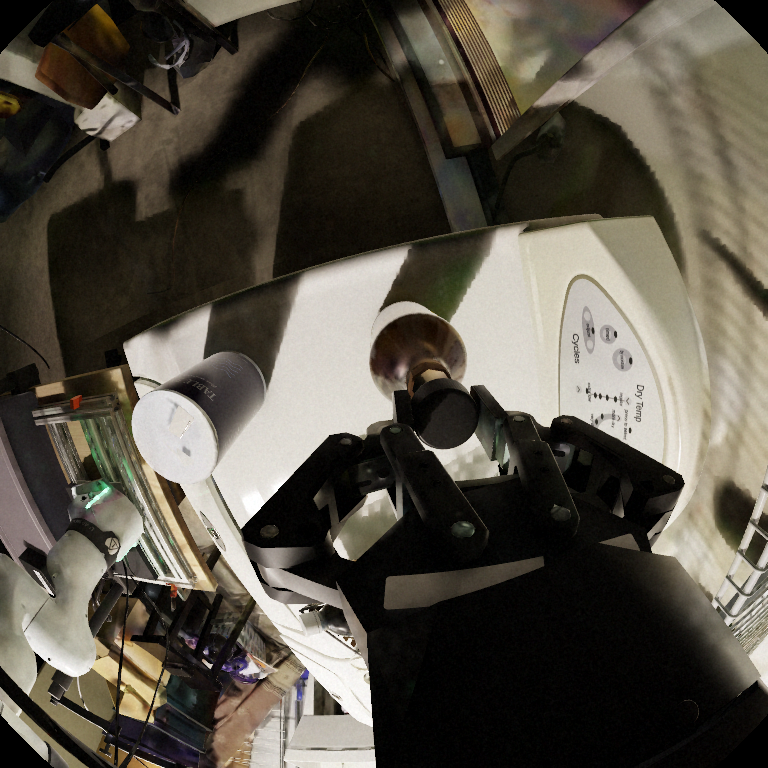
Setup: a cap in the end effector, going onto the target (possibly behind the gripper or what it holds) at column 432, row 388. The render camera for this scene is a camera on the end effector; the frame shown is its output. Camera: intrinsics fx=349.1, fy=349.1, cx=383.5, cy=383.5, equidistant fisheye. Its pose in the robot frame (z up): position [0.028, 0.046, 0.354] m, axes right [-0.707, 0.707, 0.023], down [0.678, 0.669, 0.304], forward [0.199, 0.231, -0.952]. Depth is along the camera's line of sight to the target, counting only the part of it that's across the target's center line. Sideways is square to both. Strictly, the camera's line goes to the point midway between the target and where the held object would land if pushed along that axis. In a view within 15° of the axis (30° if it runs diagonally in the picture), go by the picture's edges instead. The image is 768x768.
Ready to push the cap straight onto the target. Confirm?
Not yet. Move the cap 0.25 cm to the near side. Then guide it straight on.

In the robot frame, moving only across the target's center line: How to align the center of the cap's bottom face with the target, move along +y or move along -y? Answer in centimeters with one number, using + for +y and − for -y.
-0.24

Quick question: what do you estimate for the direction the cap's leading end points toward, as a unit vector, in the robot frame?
[-0.01, -0.02, -1.00]

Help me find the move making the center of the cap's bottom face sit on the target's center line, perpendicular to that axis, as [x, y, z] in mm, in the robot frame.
[-0.8, -2.4, 0.0]

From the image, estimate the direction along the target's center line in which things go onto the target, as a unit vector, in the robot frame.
[0.00, 0.00, -1.00]

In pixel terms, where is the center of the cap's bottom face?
(441, 408)

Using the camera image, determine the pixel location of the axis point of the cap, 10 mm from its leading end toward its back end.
(445, 416)

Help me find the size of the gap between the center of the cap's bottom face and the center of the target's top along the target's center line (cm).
2.25

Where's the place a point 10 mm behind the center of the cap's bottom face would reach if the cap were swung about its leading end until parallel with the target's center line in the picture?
(444, 416)

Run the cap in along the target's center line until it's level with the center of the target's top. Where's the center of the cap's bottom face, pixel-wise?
(433, 392)
